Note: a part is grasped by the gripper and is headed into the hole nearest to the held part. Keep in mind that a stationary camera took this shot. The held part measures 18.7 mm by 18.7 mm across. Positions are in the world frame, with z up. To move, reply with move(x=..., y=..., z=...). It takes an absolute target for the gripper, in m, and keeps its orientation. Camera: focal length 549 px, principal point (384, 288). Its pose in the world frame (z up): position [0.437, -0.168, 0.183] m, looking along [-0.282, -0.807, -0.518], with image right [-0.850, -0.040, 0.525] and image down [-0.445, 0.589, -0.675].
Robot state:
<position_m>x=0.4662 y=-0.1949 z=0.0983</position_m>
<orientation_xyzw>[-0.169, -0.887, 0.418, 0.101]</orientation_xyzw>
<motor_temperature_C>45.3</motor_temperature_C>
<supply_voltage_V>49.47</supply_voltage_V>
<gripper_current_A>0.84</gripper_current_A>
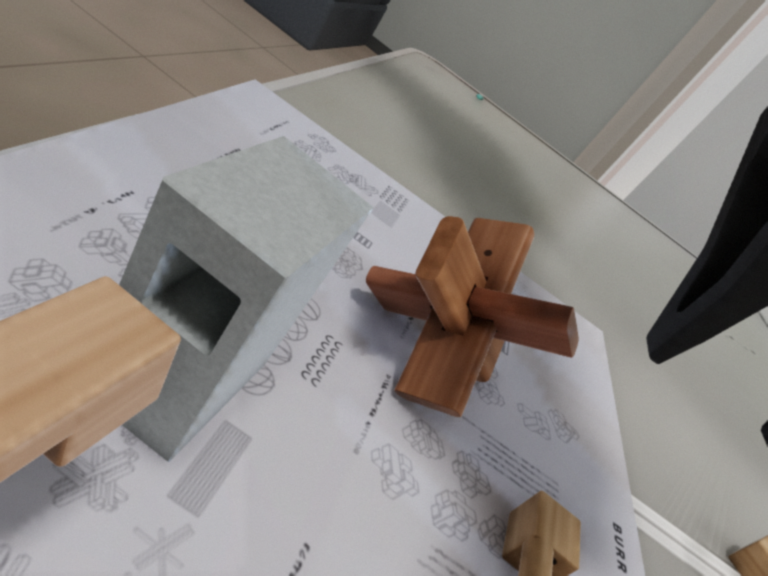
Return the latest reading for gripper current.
0.84 A
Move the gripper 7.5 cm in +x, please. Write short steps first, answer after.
Now at x=0.4662 y=-0.1949 z=0.0983
Move by x=0.0750 y=0.0000 z=0.0000
x: 0.4662 + 0.0750 = 0.5412
y: -0.1949 + 0.0000 = -0.1949
z: 0.0983 + 0.0000 = 0.0983
Answer: move(x=0.5412, y=-0.1949, z=0.0983)
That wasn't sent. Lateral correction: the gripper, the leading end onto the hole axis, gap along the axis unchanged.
move(x=0.4679, y=-0.1955, z=0.0934)
